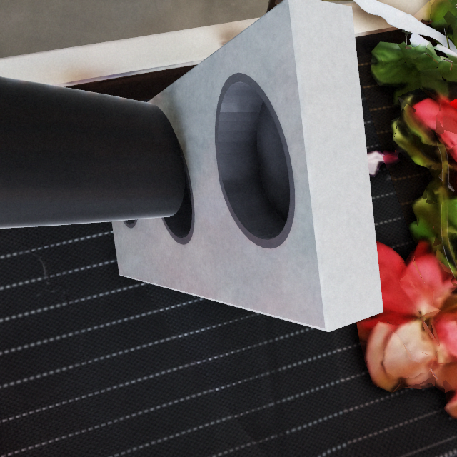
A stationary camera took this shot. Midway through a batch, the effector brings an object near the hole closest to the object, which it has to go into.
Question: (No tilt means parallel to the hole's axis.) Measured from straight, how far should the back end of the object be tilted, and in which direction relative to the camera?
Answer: 11°, away from the camera

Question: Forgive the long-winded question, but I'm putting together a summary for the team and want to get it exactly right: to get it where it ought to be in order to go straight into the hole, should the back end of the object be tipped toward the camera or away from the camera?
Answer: Away

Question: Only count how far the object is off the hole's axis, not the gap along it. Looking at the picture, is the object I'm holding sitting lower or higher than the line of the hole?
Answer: higher

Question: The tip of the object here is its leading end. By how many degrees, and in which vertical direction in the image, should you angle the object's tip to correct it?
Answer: 5° up

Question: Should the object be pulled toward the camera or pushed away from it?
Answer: pushed
